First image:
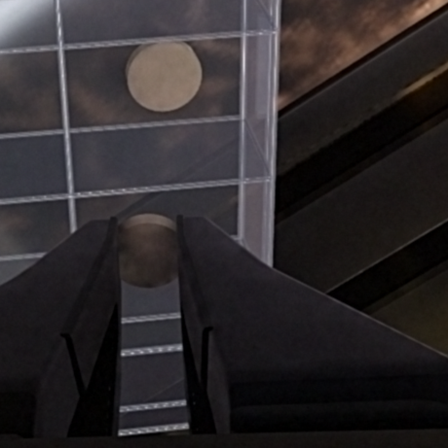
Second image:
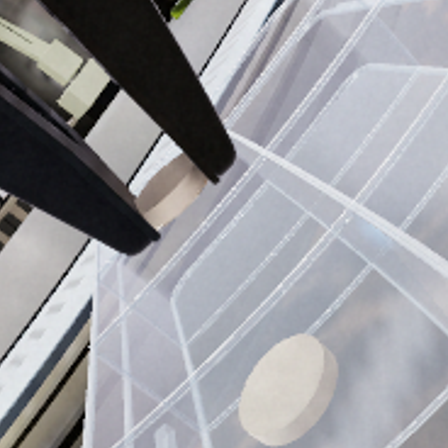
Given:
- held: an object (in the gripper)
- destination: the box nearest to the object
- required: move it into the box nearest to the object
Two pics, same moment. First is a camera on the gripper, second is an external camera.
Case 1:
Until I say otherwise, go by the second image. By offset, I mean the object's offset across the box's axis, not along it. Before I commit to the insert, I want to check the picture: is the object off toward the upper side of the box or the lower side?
It's off toward the upper side in the picture.
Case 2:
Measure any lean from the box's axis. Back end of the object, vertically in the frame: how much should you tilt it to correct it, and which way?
6°, down
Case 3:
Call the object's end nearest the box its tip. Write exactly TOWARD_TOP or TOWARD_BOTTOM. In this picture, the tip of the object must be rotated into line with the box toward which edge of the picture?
TOWARD_TOP
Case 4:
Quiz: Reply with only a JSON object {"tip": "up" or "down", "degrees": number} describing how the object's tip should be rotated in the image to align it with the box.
{"tip": "up", "degrees": 6}
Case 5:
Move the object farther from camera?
Yes
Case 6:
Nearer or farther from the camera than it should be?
nearer
